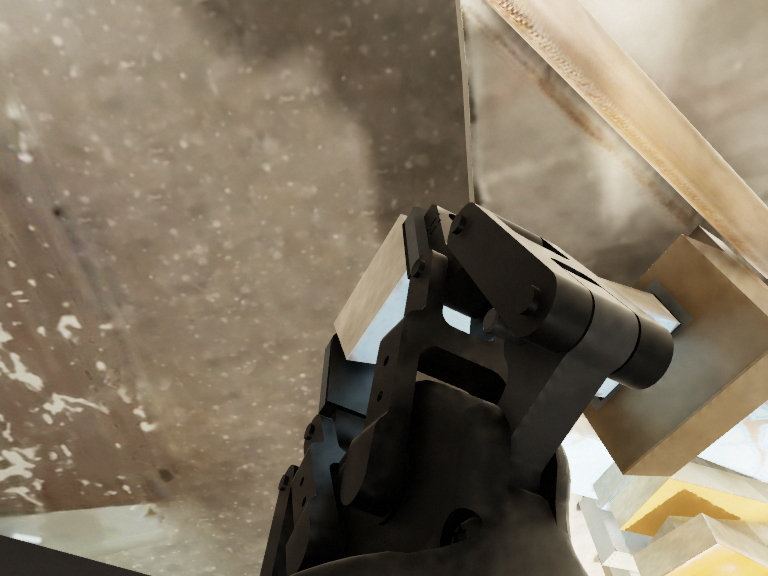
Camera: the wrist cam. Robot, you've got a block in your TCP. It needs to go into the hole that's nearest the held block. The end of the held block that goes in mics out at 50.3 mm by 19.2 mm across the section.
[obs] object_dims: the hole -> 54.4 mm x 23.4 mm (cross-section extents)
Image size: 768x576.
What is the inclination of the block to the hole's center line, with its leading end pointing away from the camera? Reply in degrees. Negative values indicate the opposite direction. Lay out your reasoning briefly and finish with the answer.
If it were straight, the block would be seen about 35° from end-on
It's seen about 34° from end-on
Its tail end leans 35 - 34 = 1° toward the camera, so its leading end points away from the camera
=> 1

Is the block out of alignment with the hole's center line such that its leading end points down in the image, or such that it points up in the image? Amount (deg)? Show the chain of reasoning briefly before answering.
Leading end at (628, 347)
50 mm back along its center line: (558, 331)
If it were straight, that would be at (556, 331)
The difference has a component of 0.7 px up in the image
At about 2.35 px/mm, that's 0.7 / 2.35 = 0.3 mm
Its tail end leans asin(0.3 / 50) = 0° that way
=> 0°

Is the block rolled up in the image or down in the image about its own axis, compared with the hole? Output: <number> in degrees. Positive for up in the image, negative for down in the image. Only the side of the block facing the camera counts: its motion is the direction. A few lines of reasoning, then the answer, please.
Across its leading end, its midline runs from (593, 382) to (666, 308)
Matched to the hole, that would run from (593, 381) to (667, 309)
So it's rolled about 1° up in the image
=> 1

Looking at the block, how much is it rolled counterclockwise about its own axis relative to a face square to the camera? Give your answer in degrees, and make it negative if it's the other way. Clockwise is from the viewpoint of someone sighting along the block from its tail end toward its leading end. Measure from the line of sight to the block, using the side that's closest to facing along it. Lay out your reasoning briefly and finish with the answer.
Across its leading end, its midline runs from (593, 382) to (666, 308)
Square to the camera, that would run from (616, 399) to (640, 294)
So it's rolled about 35° clockwise
=> -35

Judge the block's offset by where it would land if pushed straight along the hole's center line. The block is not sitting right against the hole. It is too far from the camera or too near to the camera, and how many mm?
Too near to the camera, by 4.2 mm.

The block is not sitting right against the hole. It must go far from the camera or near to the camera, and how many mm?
Far from the camera, by 4.2 mm.

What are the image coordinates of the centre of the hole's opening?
(624, 346)

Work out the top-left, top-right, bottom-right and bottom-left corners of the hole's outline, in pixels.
(650, 289), (681, 323), (600, 401), (576, 365)

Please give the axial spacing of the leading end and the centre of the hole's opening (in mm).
3.2

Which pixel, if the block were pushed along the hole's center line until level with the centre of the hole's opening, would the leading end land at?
(632, 347)
